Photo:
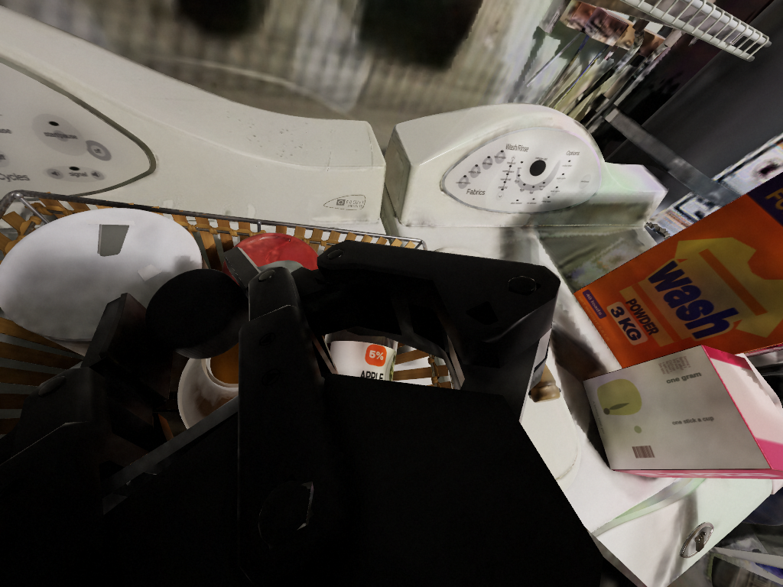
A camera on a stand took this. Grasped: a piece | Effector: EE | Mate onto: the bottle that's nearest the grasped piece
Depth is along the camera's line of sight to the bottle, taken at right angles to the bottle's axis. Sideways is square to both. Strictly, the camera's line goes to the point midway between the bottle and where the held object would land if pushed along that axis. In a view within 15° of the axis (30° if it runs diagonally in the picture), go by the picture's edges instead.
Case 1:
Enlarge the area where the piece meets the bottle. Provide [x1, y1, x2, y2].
[140, 200, 340, 400]
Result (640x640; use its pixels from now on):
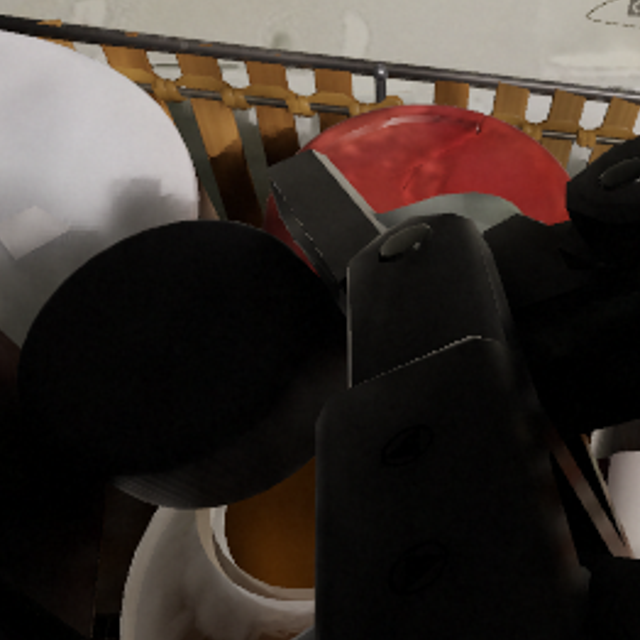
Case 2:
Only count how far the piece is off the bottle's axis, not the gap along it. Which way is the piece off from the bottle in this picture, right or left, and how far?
Left, 3 mm
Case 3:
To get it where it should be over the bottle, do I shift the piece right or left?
right
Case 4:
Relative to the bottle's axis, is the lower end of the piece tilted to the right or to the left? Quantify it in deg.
13° right
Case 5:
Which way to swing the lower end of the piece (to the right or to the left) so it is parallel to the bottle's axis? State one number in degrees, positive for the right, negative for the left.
-13
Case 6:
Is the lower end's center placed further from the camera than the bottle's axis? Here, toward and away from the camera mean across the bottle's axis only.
Yes
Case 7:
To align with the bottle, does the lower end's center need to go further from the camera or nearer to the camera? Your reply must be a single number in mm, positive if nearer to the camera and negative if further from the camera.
14
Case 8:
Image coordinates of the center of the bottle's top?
[318, 488]
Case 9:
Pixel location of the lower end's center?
[232, 382]
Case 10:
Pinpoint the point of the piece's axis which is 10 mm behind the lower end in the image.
[185, 345]
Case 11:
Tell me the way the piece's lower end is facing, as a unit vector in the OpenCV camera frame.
[-0.06, 0.48, 0.88]
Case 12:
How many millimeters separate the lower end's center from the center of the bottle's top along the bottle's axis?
8 mm
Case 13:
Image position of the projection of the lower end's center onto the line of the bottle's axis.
[308, 468]
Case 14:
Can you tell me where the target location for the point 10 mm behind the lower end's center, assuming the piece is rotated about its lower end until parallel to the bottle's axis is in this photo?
[211, 345]
